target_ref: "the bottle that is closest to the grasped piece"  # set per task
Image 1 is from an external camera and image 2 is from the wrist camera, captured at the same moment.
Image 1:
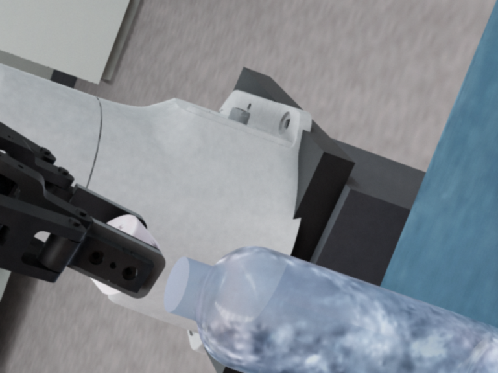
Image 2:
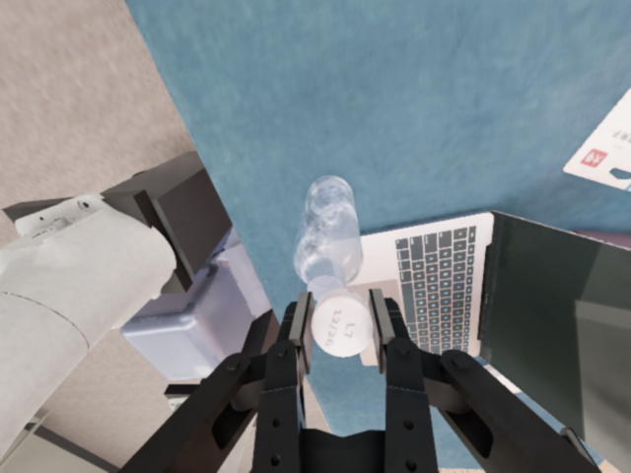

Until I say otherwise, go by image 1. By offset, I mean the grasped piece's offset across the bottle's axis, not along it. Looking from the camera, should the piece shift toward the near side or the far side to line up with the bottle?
Far side
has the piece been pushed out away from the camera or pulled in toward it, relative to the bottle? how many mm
pulled in toward the camera, 11.7 mm
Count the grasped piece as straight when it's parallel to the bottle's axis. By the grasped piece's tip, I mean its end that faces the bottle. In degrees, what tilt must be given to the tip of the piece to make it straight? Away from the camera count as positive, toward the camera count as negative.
-11°
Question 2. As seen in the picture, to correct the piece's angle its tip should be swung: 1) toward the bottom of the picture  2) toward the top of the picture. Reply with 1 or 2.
2
